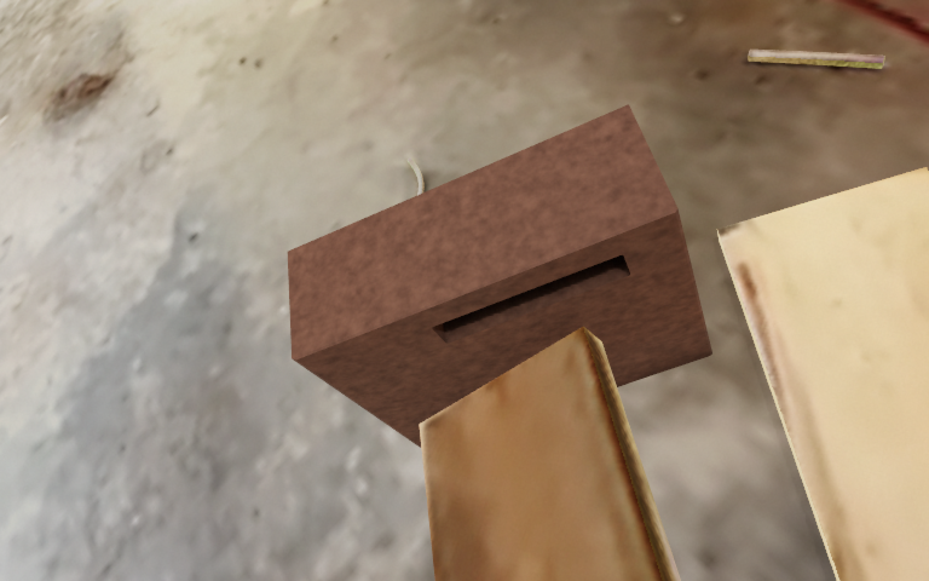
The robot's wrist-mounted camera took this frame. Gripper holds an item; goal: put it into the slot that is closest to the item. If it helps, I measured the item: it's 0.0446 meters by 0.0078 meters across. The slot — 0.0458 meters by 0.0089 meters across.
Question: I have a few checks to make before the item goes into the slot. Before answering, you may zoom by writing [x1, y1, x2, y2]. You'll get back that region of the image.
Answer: [330, 131, 780, 581]
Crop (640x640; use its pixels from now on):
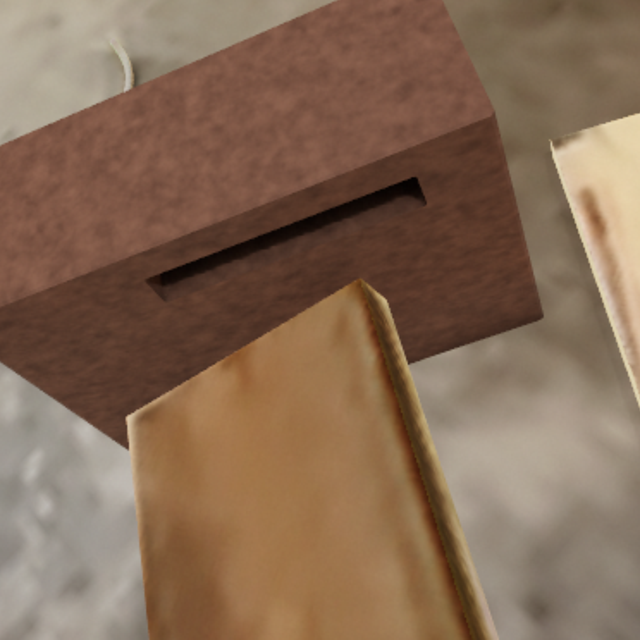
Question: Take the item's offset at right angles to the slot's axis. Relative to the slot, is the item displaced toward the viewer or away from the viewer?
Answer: Away from the viewer
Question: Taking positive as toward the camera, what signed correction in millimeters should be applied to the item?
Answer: +1.6 mm
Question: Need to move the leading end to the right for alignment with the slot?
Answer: yes
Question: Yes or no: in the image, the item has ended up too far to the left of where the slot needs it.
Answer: Yes
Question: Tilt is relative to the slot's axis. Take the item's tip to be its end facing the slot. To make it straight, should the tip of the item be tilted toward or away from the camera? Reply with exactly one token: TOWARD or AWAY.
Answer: TOWARD
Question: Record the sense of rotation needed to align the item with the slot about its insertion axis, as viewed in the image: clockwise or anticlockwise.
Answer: clockwise
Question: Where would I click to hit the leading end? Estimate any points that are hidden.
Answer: (249, 358)
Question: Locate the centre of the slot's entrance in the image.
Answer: (284, 242)
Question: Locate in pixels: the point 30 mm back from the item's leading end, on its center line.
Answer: (287, 540)
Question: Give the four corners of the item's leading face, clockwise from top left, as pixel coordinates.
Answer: (124, 416), (356, 270), (386, 296), (157, 434)
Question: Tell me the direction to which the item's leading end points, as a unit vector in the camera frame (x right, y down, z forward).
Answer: [-0.12, -0.69, 0.71]
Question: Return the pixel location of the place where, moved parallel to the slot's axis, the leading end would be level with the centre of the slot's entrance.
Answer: (227, 263)
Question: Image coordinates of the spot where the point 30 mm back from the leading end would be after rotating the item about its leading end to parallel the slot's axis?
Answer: (296, 555)
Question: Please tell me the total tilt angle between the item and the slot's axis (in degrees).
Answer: 11°
